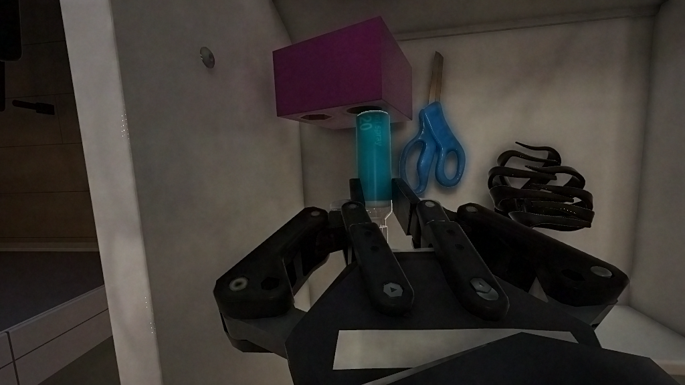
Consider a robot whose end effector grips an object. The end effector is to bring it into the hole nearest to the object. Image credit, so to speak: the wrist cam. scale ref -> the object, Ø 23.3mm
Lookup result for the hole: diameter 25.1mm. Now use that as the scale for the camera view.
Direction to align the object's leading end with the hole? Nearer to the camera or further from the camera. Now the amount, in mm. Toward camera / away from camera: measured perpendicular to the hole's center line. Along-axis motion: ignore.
Hard to tell from this view: somewhere between 10.0 mm nearer and 4.0 mm further. A closer look or another angle would help.
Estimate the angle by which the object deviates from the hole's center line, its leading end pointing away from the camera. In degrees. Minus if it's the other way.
7
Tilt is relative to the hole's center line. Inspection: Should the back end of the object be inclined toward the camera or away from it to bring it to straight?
The back end should be inclined 7° away from the camera.
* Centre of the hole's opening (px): [364, 110]
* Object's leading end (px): [372, 114]
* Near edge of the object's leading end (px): [372, 109]
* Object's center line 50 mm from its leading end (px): [374, 187]
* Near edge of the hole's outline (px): [363, 105]
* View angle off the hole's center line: 78°
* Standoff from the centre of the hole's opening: 3.8 mm
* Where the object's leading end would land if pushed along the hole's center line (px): [372, 109]
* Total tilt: 7°
